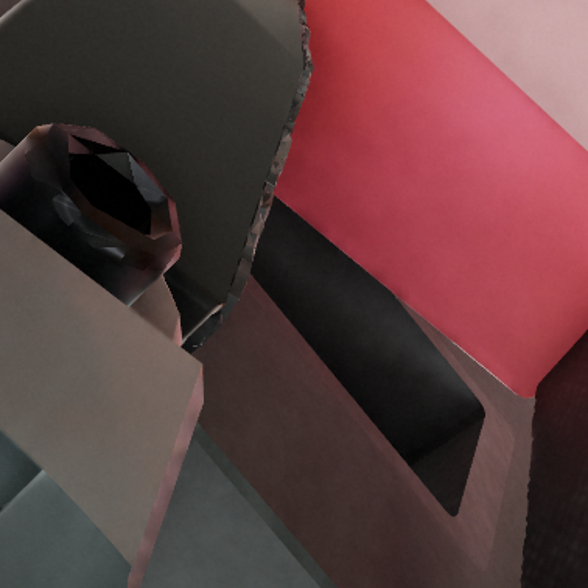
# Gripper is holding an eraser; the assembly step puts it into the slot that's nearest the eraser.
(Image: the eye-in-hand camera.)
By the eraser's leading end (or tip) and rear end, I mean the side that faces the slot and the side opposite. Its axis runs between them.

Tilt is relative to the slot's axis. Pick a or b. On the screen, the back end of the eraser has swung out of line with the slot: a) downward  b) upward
b
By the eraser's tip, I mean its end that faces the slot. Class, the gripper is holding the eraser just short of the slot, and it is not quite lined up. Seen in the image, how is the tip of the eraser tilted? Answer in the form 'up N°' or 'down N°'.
down 11°
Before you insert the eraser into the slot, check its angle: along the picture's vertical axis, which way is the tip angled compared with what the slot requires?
Down
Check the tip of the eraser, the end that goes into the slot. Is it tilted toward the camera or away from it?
Toward the camera
